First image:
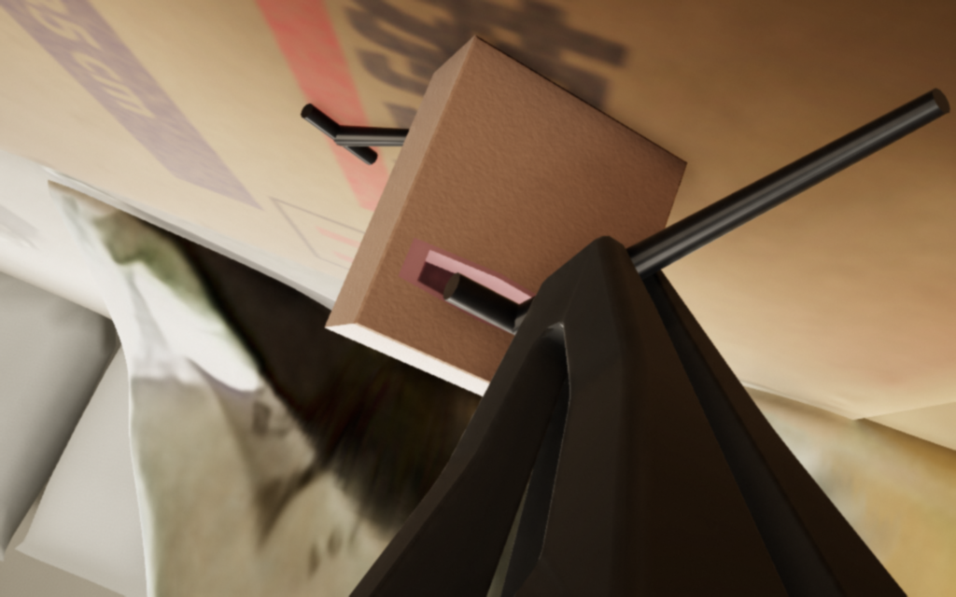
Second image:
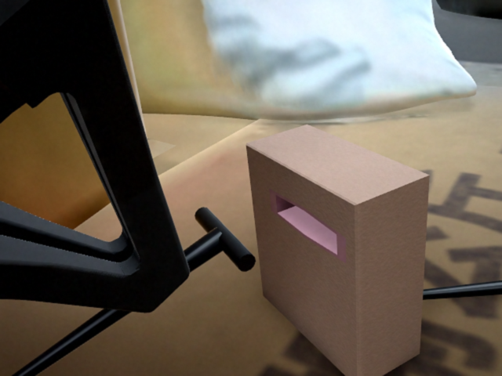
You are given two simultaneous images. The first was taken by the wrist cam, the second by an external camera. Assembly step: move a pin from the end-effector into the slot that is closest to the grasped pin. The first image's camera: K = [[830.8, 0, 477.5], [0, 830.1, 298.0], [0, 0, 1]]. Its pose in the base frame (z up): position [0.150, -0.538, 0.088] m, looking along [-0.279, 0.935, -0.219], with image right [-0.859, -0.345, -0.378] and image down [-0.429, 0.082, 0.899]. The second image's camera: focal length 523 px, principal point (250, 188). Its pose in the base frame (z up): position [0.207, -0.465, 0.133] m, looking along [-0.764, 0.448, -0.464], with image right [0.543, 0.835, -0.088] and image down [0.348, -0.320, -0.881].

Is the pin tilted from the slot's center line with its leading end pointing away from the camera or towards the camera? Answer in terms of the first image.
towards
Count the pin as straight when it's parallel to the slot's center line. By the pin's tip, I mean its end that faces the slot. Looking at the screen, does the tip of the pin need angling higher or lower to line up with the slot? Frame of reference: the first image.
Higher
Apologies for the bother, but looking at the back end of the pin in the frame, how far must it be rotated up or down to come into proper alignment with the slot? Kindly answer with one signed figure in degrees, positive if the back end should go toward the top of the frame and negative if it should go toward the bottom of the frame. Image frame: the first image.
-15°
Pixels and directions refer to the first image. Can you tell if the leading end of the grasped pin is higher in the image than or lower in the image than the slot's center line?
lower
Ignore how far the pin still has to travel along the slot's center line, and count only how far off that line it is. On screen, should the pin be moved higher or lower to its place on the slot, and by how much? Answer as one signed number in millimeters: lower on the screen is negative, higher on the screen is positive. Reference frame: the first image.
+5.8 mm
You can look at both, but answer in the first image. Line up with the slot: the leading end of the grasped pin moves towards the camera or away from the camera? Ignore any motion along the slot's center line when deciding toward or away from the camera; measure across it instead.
away
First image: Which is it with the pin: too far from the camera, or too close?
Too close to the camera, 7.5 mm.
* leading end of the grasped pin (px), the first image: (515, 327)
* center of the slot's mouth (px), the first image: (490, 297)
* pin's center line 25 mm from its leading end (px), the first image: (615, 273)
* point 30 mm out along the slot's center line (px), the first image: (564, 286)
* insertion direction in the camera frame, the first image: [-0.39, 0.06, 0.92]
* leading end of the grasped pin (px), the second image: (230, 231)
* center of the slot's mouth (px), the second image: (304, 222)
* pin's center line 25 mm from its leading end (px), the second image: (148, 288)
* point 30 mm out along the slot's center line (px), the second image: (212, 259)
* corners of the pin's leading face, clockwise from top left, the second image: (206, 204), (251, 250), (258, 263), (212, 215)
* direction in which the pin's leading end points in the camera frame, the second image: [0.81, -0.55, 0.20]
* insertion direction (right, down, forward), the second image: [0.86, -0.30, 0.41]
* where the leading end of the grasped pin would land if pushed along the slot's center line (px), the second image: (310, 200)
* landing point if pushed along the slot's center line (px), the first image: (458, 331)
